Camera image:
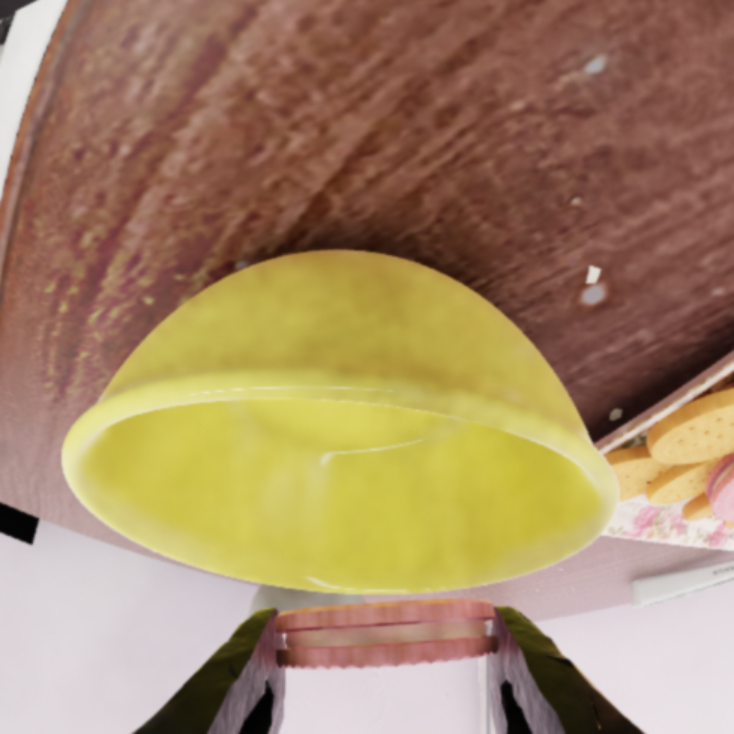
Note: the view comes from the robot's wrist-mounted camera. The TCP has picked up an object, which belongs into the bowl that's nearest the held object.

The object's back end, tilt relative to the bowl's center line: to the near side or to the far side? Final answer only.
Far side
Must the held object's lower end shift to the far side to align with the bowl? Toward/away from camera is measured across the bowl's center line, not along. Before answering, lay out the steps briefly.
Leading end at (384, 613), bowl at (335, 546)
Gap along the axis ≈ 13.2 mm
Pushed straight in, it lands at (385, 556)
Its miss has a component of 7.0 px to the far side
Scale that way ≈ 1.18 px/mm
Offset = 7.0 / 1.18 = 5.9 mm
Final answer: No
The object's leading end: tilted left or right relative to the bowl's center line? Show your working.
Leading end at (384, 613)
10 mm back along its center line: (387, 657)
If it were straight, that would be at (383, 657)
The difference has a component of 4.3 px right
At about 4.69 px/mm, that's 4.3 / 4.69 = 0.9 mm
Its back end leans asin(0.9 / 10) = 5° that way, so its leading end points left
Final answer: Left
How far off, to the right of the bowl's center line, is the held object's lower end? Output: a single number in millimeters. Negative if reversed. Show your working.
Leading end at (384, 613), bowl at (335, 546)
Gap along the axis ≈ 13.2 mm
Pushed straight in, it lands at (385, 556)
Its miss has a component of 50.5 px right
Scale that way ≈ 4.54 px/mm
Offset = 50.5 / 4.54 = 11.1 mm
Final answer: +11.1
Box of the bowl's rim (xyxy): [75, 401, 602, 593]
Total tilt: 6°
